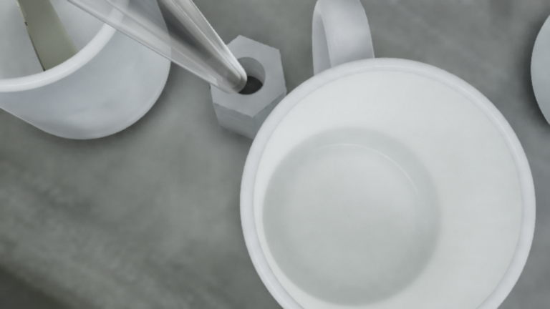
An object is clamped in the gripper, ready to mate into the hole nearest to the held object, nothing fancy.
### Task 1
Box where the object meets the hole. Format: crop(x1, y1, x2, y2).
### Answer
crop(180, 30, 280, 130)
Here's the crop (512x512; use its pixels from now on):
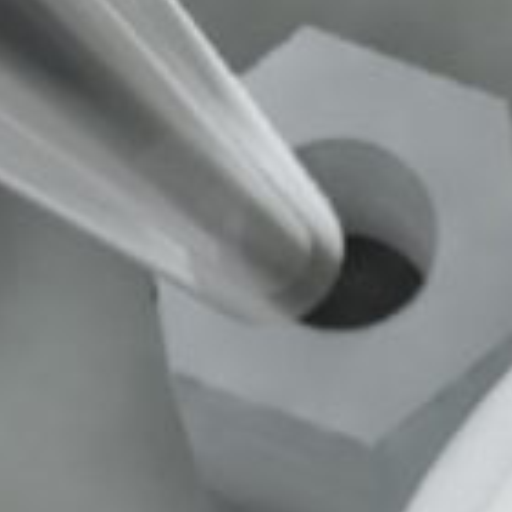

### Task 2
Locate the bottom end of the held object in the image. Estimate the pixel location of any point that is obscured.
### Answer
(264, 247)

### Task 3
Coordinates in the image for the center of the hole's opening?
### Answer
(339, 233)

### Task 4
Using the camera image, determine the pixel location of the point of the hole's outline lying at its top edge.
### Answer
(339, 137)

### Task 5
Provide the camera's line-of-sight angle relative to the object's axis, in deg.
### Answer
6

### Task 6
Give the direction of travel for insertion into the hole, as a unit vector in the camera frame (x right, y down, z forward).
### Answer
[-0.02, 0.14, 0.99]

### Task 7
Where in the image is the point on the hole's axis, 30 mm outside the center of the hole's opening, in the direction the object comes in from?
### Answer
(328, 102)

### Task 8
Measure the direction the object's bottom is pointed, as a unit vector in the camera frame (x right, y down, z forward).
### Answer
[0.02, -0.03, 1.00]

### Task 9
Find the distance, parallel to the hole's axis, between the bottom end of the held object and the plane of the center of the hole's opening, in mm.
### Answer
Can't tell exactly when looking along the axis: about 0 to 17 mm. A side view would help.

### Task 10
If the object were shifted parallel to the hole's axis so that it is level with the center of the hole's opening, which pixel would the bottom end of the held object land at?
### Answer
(265, 251)

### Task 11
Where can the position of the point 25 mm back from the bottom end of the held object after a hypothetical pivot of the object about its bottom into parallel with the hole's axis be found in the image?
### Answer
(246, 141)

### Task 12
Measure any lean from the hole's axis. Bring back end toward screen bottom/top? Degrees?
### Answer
Toward screen top, 10°

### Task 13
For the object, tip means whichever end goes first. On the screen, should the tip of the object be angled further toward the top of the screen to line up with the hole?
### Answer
No

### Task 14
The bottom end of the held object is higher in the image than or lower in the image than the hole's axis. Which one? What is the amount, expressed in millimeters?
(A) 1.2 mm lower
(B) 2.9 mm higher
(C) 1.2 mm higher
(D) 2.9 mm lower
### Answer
A

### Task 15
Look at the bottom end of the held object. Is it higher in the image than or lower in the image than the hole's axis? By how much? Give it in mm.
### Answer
1.2 mm lower

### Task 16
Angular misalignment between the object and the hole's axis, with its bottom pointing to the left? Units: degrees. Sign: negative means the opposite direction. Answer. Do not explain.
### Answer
-2

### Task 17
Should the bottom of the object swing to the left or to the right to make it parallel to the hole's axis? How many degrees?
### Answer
2° left

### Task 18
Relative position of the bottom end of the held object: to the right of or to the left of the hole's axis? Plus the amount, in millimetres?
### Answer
4.8 mm left

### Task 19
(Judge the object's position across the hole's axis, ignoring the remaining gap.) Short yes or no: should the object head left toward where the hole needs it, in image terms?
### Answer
No

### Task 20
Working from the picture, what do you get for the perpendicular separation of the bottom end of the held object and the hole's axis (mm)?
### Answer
4.9
